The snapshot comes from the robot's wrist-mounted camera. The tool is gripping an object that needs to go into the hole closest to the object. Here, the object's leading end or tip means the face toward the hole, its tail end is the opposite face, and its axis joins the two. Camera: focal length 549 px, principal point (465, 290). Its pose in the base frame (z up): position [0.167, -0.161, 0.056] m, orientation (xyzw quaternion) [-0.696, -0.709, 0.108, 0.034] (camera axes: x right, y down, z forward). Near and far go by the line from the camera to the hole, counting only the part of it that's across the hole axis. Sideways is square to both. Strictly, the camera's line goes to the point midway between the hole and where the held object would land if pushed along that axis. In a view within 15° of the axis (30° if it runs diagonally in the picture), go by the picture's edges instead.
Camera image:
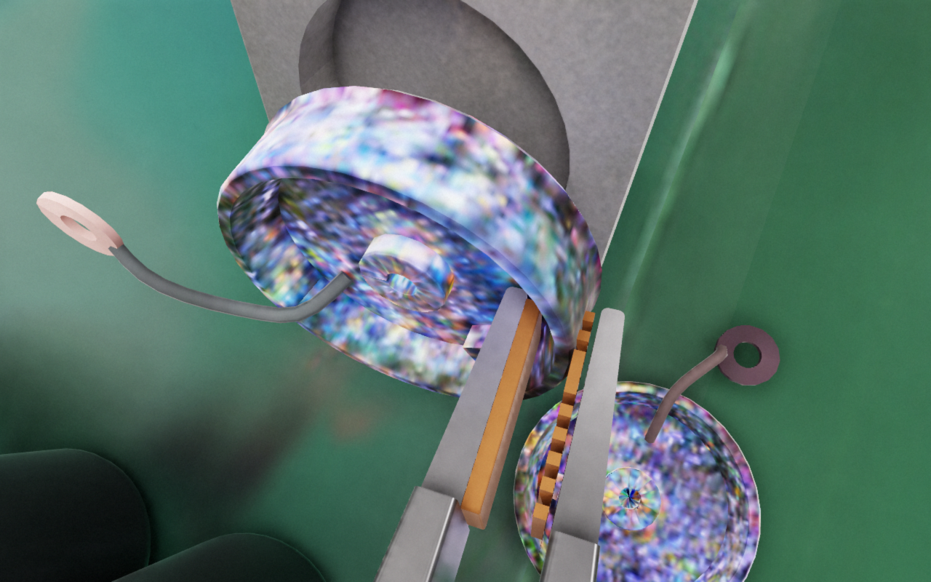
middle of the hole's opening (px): (426, 138)
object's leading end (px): (428, 233)
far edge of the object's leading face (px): (377, 290)
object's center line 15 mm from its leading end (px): (399, 288)
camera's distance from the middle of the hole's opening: 15.4 cm
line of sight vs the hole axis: 47°
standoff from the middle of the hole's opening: 37 mm
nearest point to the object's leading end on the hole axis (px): (354, 229)
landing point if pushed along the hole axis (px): (496, 134)
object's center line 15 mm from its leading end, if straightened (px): (394, 284)

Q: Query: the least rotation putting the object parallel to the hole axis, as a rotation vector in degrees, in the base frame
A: [0, -4, -4]

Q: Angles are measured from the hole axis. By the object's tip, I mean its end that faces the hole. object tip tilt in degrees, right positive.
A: -5

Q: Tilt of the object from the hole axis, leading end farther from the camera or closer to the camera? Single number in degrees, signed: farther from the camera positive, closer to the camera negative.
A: -1

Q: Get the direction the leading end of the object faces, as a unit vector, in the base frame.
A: [-0.88, 0.30, -0.37]

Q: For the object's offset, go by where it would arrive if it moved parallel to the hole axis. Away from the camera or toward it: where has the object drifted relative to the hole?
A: Toward it

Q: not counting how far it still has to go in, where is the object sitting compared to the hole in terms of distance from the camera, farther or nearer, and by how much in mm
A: nearer, 16 mm

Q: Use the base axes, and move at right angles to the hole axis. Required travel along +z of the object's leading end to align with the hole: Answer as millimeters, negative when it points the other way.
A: -9

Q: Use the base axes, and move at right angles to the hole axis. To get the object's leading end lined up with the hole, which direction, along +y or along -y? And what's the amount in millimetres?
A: 19 mm -y
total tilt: 5°
